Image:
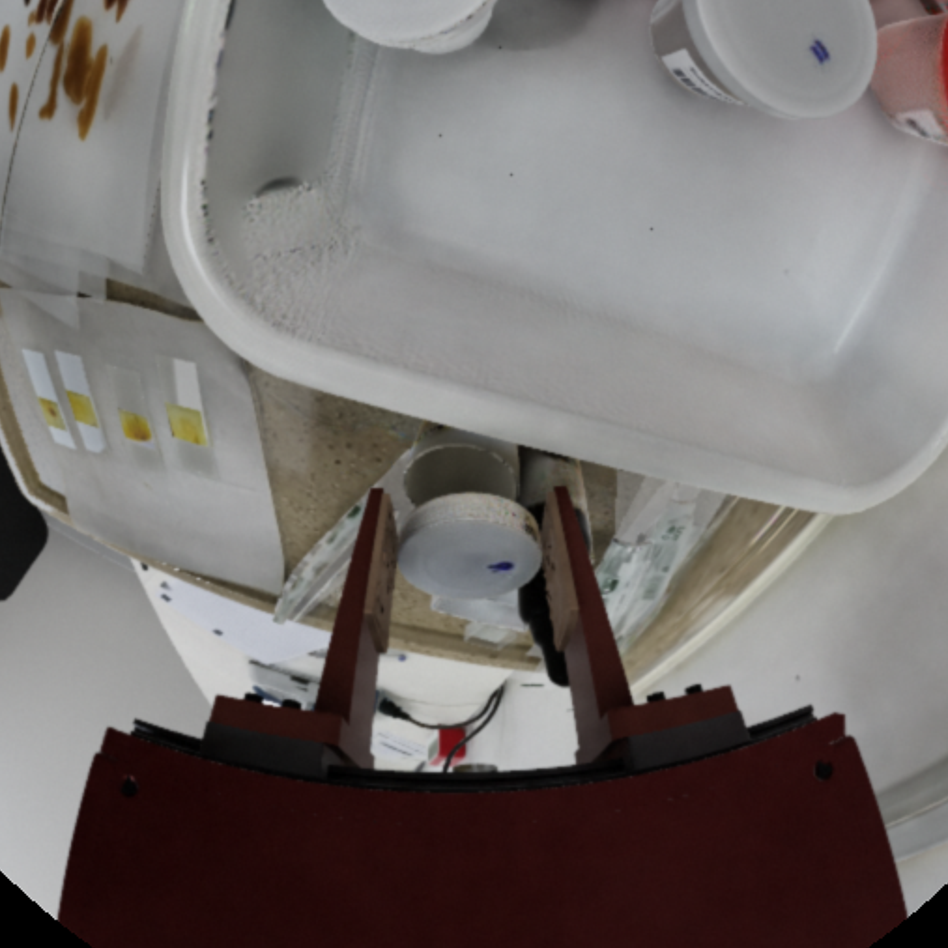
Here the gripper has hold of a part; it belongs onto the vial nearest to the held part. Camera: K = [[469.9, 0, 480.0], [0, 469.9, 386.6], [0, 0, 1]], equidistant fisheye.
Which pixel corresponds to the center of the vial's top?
(460, 489)

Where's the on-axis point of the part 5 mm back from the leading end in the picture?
(469, 552)

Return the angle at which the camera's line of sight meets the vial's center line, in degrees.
45°

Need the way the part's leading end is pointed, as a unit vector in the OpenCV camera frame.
[-0.04, -0.56, 0.83]

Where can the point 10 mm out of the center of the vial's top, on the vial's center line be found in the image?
(458, 511)

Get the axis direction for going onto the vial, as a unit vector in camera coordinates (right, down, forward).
[0.05, -0.53, 0.85]

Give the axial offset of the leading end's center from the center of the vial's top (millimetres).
20 mm

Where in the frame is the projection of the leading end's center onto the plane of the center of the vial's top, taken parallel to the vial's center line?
(473, 494)

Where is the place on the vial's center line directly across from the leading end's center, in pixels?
(455, 534)

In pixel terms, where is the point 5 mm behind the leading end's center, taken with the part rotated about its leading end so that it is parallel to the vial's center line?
(467, 552)

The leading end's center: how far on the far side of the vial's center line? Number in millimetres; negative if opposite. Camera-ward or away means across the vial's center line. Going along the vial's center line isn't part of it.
2

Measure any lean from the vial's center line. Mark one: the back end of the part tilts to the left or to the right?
right

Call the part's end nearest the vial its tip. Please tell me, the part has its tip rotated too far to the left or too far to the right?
Too far to the left.
